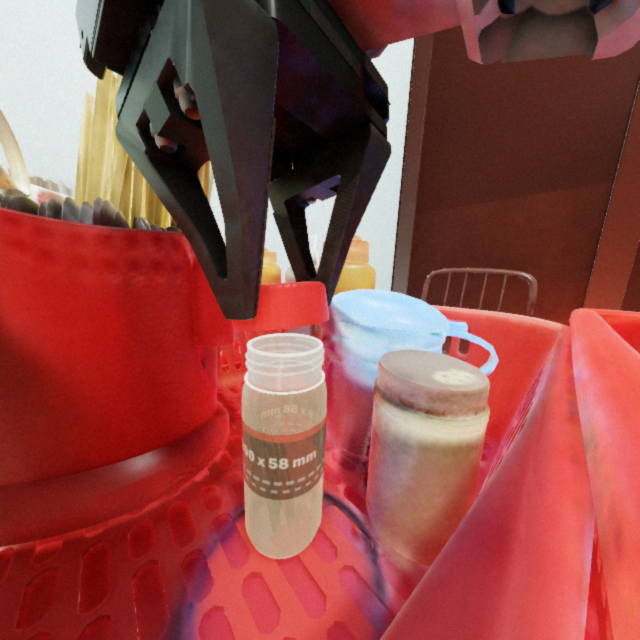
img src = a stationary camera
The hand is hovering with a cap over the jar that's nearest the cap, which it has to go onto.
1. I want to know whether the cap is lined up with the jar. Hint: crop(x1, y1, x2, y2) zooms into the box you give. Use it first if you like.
crop(220, 250, 360, 390)
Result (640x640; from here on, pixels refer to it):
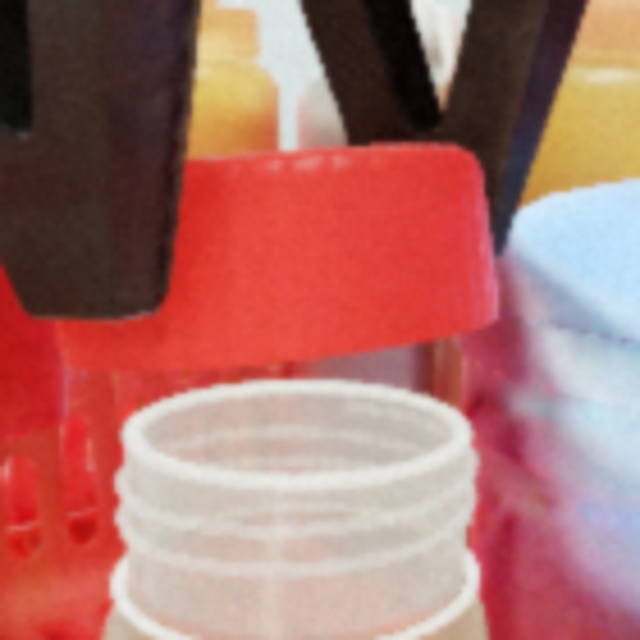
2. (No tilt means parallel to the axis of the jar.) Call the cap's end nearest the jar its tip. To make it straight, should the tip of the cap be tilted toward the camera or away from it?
The tip should be tilted 6° away from the camera.
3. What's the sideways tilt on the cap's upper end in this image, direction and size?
Left, 6°
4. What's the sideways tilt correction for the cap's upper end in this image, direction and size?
Right, 6°
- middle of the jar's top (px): (301, 420)
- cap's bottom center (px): (286, 335)
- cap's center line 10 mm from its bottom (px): (276, 235)
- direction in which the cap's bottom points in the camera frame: [0.09, 0.99, 0.10]
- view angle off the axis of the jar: 74°
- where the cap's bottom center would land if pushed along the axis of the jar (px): (285, 415)
